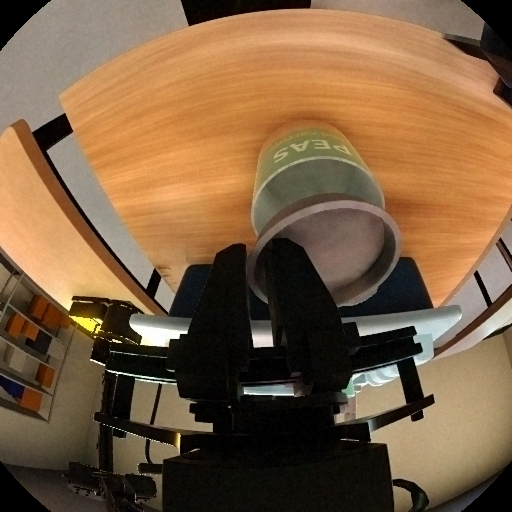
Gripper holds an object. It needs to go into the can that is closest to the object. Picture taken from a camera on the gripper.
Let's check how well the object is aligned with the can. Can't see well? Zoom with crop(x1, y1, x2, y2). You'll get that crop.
crop(210, 110, 480, 380)
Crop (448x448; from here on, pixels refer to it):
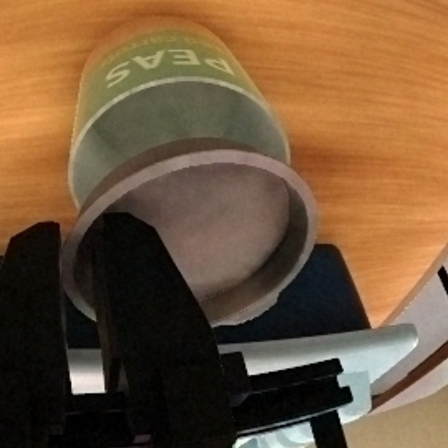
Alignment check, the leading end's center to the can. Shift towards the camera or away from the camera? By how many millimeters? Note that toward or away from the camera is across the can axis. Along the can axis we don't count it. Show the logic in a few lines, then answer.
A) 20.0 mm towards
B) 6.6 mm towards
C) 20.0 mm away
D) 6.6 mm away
Leading end at [187, 236], can at [182, 182]
Gap along the axis ≈ 13.9 mm
Pushed straight in, it lands at [180, 199]
Its miss has a component of 17.3 px away from the camera
Scale that way ≈ 2.63 px/mm
Offset = 17.3 / 2.63 = 6.6 mm
Answer: B
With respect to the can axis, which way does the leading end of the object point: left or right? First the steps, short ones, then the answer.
Leading end at [187, 236]
10 mm back along its center line: [196, 265]
If it were straight, that would be at [191, 266]
The difference has a component of 4.9 px right
At about 4.03 px/mm, that's 4.9 / 4.03 = 1.2 mm
Its rear end leans asin(1.2 / 10) = 7° that way, so its leading end points left
Answer: left
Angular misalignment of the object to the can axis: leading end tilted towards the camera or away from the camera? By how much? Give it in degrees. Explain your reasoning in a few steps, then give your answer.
If it were straight, the object would be seen about 49° from end-on
It's seen about 48° from end-on
Its rear end leans 49 - 48 = 1° towards the camera, so its leading end points away from the camera
Answer: away, 1°
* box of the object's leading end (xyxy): [73, 136, 289, 301]
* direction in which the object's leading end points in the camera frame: [-0.04, -0.72, 0.69]
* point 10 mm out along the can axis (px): [187, 207]
